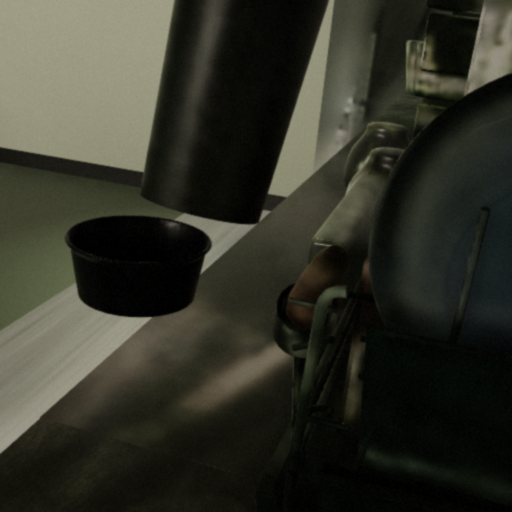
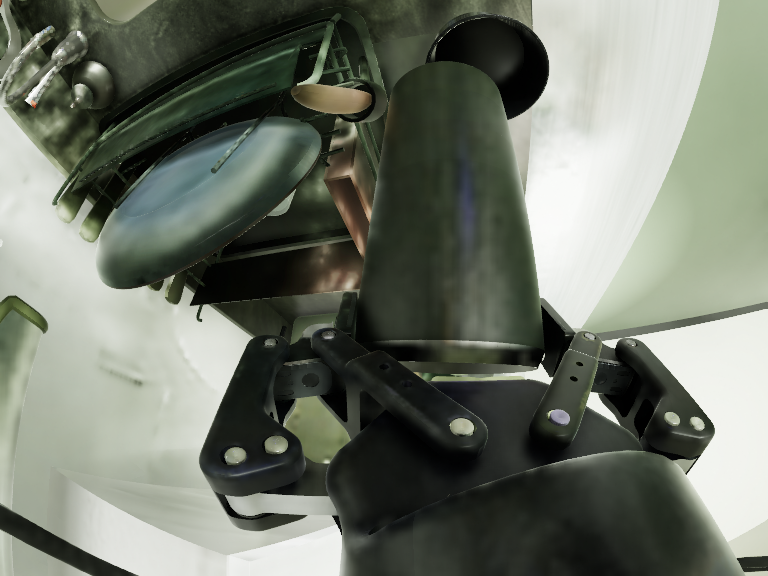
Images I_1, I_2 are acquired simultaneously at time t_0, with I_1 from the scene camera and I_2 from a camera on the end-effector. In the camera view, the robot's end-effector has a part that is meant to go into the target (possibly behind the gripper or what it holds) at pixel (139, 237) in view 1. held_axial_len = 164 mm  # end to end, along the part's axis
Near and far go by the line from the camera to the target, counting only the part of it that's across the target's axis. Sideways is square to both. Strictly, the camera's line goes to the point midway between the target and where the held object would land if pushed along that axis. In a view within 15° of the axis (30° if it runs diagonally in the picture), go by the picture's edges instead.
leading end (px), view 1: [199, 207]
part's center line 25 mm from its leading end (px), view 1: [209, 166]
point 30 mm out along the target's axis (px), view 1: [141, 189]
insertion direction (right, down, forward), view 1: [-0.09, 0.93, 0.35]
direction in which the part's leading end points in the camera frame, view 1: [-0.24, 0.95, 0.18]
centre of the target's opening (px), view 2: [489, 73]
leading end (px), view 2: [445, 104]
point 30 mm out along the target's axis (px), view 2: [499, 93]
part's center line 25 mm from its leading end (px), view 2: [447, 132]
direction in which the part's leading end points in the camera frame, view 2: [0.06, -0.95, 0.30]
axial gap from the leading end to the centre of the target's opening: 22.2 mm
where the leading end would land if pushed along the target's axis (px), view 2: [442, 89]
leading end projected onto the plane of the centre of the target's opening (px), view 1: [197, 243]

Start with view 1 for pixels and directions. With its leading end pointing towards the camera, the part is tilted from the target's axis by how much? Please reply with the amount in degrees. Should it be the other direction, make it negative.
+8.7

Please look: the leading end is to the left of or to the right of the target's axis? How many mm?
34.2 mm right

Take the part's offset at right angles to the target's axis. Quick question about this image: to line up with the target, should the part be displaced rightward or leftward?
It should be displaced leftward.

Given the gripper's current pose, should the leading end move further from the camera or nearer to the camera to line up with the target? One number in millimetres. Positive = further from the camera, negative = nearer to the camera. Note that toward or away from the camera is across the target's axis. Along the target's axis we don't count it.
+5.0

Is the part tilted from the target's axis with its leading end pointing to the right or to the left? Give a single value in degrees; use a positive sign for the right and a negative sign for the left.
-9.7
